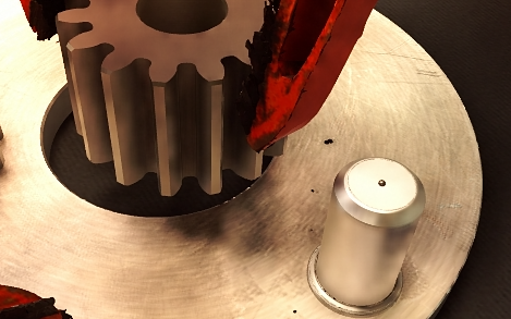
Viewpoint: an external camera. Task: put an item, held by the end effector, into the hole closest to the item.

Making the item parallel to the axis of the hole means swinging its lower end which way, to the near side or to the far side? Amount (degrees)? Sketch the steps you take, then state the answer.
If it were straight, the item would be seen about 47° from end-on
It's seen about 49° from end-on
Its top leans 49 - 47 = 2° to the far side, so its lower end points to the near side
So: far side, 2°

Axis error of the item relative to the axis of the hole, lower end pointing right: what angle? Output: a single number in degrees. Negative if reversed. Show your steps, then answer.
Lower end at (185, 120)
20 mm back along its center line: (183, 34)
If it were straight, that would be at (182, 37)
The difference has a component of 1.2 px right
At about 5.67 px/mm, that's 1.2 / 5.67 = 0.2 mm
Its top leans asin(0.2 / 20) = 1° that way, so its lower end points left
So: -1

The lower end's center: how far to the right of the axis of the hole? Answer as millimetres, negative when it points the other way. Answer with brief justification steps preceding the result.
Lower end at (185, 120), hole at (162, 124)
Gap along the axis ≈ 8.3 mm
Pushed straight in, it lands at (187, 149)
Its miss has a component of 23.1 px right
Scale that way ≈ 4.73 px/mm
Offset = 23.1 / 4.73 = 4.9 mm
So: 4.9

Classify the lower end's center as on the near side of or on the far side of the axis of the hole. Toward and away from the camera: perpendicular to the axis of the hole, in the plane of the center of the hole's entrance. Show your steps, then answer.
Lower end at (185, 120), hole at (162, 124)
Gap along the axis ≈ 8.3 mm
Pushed straight in, it lands at (187, 149)
Its miss has a component of 26.6 px to the near side
Scale that way ≈ 3.33 px/mm
Offset = 26.6 / 3.33 = 8.0 mm
So: near side

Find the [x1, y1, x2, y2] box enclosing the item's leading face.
[77, 57, 291, 197]

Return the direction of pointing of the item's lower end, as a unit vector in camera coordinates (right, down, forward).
[-0.05, 0.66, 0.75]

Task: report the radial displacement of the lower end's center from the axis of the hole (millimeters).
9.4 mm

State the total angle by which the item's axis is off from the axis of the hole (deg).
3°
